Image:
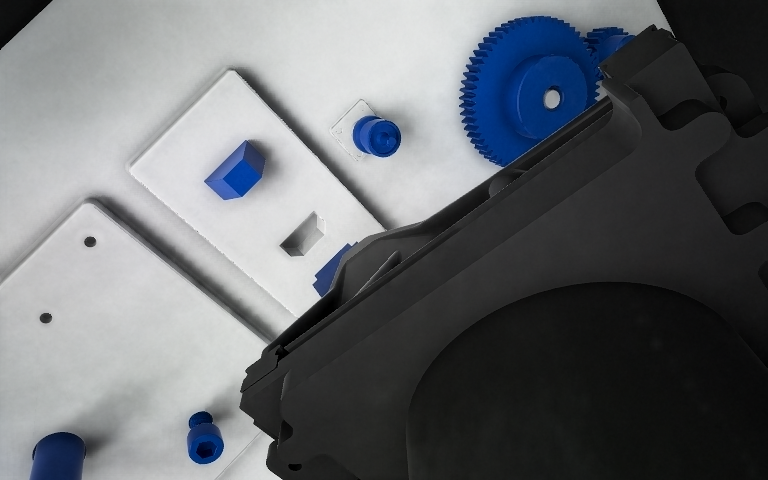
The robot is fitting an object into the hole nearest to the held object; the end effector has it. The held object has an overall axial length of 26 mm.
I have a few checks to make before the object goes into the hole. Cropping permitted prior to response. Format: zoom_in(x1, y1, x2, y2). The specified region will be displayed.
zoom_in(260, 200, 380, 320)
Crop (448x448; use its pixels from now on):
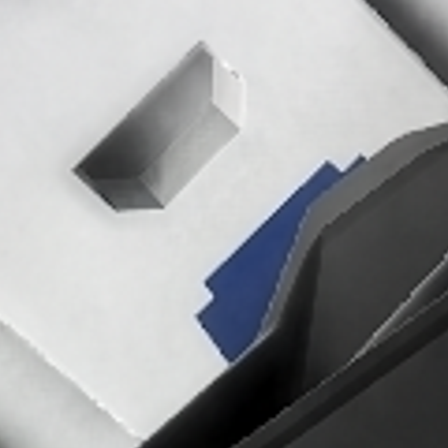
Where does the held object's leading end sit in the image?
(292, 248)
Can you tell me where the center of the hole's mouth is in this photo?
(170, 137)
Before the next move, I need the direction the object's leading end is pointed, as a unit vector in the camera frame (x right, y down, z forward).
[-0.32, -0.23, 0.92]
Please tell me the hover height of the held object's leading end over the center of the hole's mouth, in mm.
23 mm
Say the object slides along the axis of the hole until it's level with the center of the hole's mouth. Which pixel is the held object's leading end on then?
(224, 180)
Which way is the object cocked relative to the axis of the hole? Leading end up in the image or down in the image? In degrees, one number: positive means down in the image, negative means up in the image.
3
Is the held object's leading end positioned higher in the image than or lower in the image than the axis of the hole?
Lower
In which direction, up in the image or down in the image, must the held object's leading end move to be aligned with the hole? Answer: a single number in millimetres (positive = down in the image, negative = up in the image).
-5
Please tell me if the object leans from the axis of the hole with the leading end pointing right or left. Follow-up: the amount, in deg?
Right, 3°
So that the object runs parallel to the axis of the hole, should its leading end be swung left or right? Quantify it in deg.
Left, 3°
